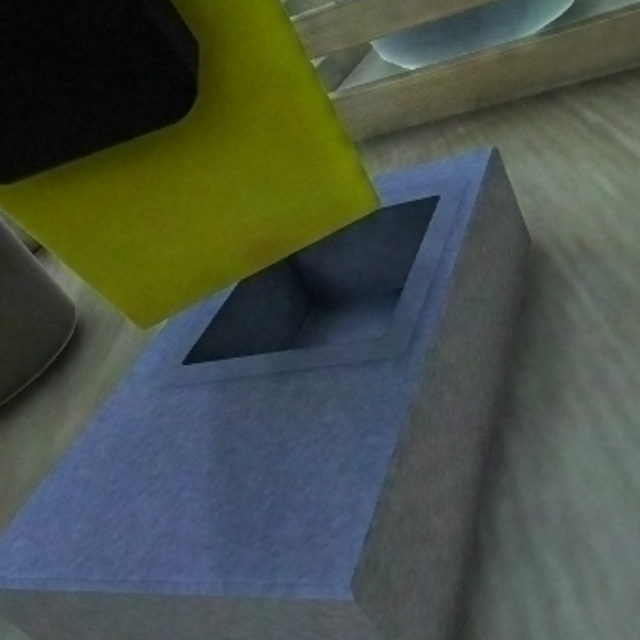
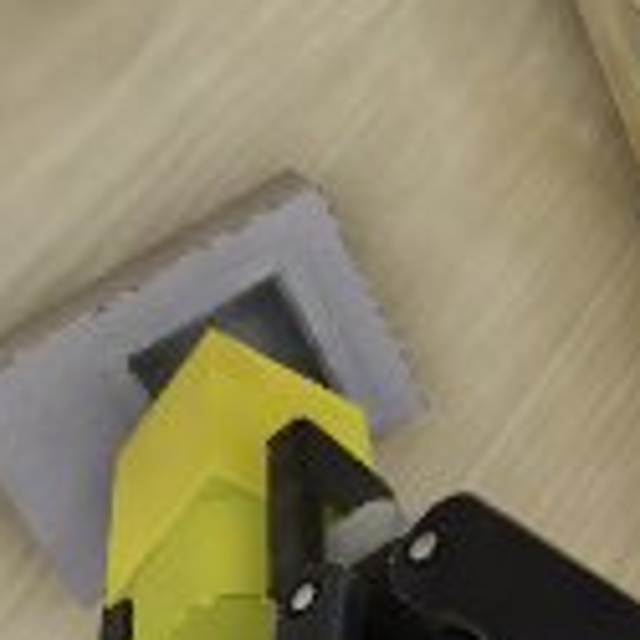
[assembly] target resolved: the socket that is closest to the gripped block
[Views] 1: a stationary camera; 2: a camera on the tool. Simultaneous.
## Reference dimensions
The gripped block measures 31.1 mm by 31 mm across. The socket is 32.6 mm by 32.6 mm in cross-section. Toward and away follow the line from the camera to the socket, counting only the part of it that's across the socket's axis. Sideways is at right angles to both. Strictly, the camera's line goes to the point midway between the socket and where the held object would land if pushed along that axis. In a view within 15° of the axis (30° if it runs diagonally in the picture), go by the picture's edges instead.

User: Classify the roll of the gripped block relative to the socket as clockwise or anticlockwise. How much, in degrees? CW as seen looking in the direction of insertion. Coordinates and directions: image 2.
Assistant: 31.0° anticlockwise
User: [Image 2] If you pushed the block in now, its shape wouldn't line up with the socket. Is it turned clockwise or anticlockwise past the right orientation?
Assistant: It's turned anticlockwise past it.
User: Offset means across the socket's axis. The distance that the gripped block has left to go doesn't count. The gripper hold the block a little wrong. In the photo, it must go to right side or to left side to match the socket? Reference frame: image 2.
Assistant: Right side
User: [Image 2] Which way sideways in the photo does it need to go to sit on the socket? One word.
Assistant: right
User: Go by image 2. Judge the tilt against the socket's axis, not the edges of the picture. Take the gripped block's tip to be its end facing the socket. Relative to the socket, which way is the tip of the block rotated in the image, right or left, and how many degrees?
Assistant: Right, 10.6 degrees
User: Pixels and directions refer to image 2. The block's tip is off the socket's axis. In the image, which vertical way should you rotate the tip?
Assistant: Down
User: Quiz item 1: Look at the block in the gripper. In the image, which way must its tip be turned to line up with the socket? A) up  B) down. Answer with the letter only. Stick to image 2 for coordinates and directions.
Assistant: B
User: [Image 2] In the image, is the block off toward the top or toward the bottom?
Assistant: Bottom
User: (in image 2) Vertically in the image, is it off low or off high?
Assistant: Low
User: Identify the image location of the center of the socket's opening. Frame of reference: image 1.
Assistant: [318, 274]
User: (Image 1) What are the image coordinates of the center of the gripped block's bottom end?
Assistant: [235, 188]
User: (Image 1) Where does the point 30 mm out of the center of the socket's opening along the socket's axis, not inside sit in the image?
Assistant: [210, 91]
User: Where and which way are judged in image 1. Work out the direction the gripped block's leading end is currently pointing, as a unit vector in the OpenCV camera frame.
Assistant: [0.27, 0.59, 0.76]
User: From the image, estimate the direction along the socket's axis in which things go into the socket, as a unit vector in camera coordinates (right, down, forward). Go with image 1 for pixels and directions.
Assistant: [0.37, 0.78, 0.51]
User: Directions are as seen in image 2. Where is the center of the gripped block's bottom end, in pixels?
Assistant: [239, 434]
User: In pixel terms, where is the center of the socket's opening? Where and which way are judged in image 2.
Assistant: [243, 388]
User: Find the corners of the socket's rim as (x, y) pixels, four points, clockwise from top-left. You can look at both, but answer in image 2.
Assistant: [123, 360], [280, 269], [356, 414], [208, 501]
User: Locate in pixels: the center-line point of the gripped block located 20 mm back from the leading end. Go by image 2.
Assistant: [242, 508]
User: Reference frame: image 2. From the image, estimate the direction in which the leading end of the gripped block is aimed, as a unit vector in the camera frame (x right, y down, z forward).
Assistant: [-0.06, -0.50, 0.86]
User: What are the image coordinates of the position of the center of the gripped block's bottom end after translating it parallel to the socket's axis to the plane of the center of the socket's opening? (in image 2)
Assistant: [218, 401]
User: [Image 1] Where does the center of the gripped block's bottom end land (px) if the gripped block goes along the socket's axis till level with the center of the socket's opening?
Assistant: [303, 297]
